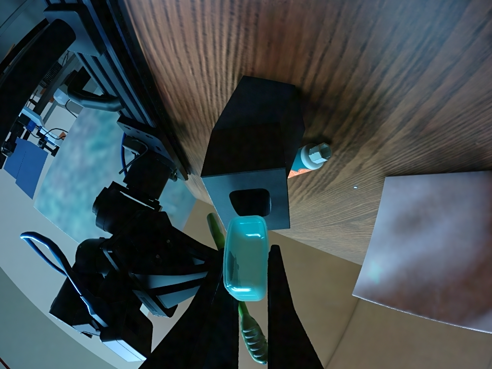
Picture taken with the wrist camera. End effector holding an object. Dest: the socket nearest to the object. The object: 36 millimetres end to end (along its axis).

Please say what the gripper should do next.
Move the object 3.7 mm nearer to the camera. Then push it straight in.
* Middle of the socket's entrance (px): (251, 204)
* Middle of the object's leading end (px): (250, 225)
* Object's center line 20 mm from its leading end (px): (248, 262)
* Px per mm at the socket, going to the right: 2.0
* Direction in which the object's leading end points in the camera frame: [0.05, -0.72, 0.69]
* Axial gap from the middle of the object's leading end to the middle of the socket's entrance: 10.5 mm
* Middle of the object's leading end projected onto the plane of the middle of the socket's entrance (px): (250, 208)
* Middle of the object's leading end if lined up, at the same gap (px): (251, 221)
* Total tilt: 1 degree
